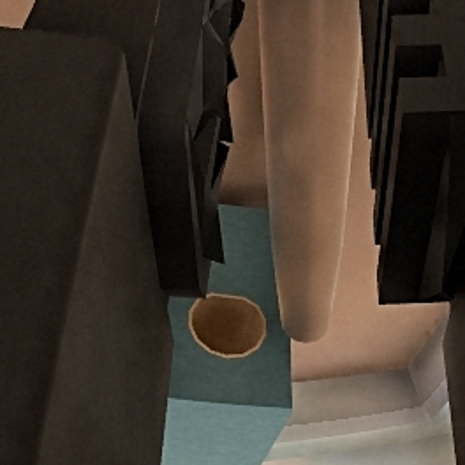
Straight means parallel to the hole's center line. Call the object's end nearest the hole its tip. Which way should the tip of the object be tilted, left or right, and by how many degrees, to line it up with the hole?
Left, 10.7 degrees
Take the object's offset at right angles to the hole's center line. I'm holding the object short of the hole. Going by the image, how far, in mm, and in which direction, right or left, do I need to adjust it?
9.0 mm, left
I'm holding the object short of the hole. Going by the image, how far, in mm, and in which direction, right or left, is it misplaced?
9.0 mm, right
